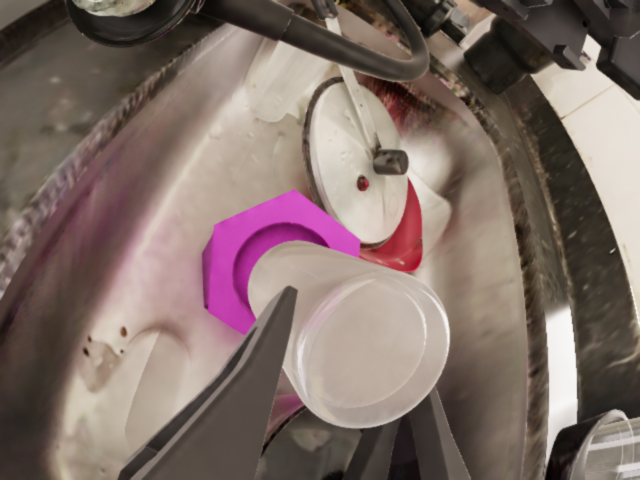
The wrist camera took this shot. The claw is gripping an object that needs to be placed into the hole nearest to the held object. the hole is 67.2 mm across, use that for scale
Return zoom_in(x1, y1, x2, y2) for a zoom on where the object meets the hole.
zoom_in(210, 170, 440, 400)
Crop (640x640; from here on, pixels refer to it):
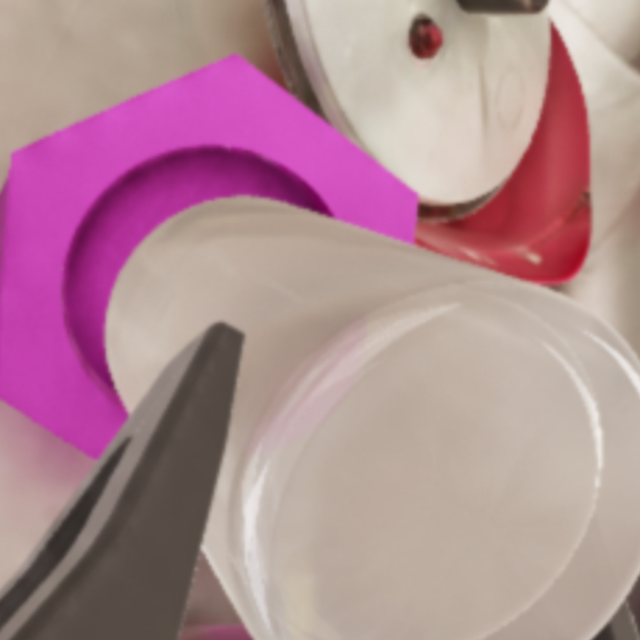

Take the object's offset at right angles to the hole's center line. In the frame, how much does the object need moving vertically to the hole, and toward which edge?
9 mm, toward the top edge

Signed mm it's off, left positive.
-7 mm

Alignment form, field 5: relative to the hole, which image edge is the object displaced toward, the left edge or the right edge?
Right edge

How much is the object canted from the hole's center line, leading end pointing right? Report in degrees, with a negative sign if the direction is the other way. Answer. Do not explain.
0

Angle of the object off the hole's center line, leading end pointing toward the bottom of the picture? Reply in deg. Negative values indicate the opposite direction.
0

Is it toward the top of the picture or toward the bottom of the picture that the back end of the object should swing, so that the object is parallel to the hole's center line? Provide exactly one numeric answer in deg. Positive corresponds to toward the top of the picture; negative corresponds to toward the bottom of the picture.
0
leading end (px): (242, 333)
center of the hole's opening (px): (210, 294)
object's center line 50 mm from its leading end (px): (296, 391)
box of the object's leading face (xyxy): [105, 196, 372, 461]
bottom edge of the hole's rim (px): (213, 435)
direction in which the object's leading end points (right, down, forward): [-0.25, -0.05, 0.97]
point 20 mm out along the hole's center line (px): (224, 311)

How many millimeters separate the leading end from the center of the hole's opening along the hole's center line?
Can't tell exactly when looking along the axis: about 0 to 10 mm. A look from the side would settle it.
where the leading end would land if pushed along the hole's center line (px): (240, 331)
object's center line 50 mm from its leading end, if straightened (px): (294, 393)
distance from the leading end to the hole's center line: 11 mm
